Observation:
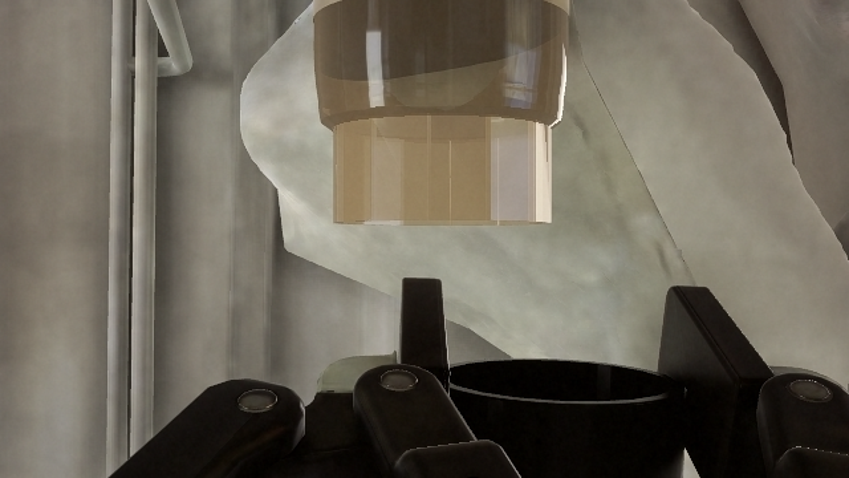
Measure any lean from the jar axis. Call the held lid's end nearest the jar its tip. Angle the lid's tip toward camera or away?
away
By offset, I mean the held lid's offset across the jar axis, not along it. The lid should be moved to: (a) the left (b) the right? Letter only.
a
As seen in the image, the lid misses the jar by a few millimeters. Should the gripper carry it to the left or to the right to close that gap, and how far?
To the left, 20.4 mm
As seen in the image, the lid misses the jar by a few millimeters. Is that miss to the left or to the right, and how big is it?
To the right, 20.4 mm
